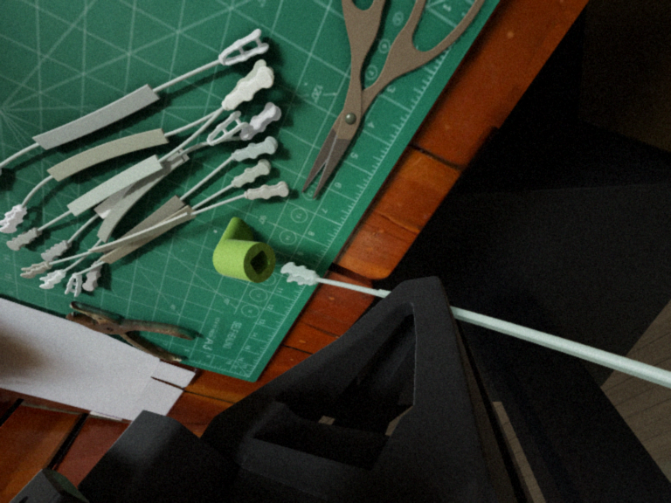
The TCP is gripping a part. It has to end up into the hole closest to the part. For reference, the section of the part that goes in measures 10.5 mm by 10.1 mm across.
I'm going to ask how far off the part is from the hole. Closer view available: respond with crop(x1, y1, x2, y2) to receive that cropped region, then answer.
crop(220, 210, 350, 340)
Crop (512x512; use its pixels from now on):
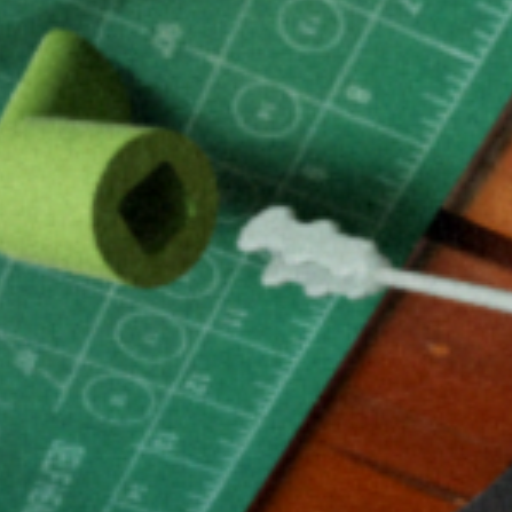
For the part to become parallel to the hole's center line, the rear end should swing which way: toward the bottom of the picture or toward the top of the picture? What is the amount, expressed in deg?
Up, 4°
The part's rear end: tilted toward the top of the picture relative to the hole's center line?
No
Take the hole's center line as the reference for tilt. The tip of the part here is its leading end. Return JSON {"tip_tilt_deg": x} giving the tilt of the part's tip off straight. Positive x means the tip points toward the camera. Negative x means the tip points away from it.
{"tip_tilt_deg": -11}
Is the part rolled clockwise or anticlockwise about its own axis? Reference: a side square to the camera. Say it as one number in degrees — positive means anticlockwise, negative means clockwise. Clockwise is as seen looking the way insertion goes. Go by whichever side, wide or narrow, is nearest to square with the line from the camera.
-34
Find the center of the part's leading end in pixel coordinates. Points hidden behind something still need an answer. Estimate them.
[263, 242]
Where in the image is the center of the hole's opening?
[158, 209]
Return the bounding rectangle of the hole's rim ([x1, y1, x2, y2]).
[114, 156, 199, 262]
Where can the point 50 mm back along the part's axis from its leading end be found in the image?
[462, 307]
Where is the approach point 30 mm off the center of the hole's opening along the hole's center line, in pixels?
[276, 228]
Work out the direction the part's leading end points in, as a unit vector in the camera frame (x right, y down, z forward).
[-0.65, -0.13, 0.75]
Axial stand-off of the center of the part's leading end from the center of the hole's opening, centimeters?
2.8 cm
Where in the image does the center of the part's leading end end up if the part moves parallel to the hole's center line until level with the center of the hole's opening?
[155, 223]
